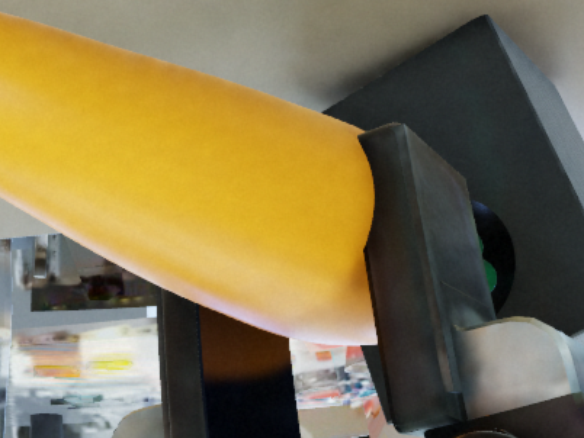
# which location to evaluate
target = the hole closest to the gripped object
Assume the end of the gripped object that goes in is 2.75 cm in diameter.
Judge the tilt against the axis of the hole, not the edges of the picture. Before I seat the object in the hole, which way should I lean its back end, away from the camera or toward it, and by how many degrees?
Away from the camera, by 8 degrees.
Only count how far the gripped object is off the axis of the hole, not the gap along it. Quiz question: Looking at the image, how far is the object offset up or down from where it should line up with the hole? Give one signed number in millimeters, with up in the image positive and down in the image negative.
-1.4 mm
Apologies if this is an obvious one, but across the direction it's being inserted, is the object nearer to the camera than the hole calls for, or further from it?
nearer
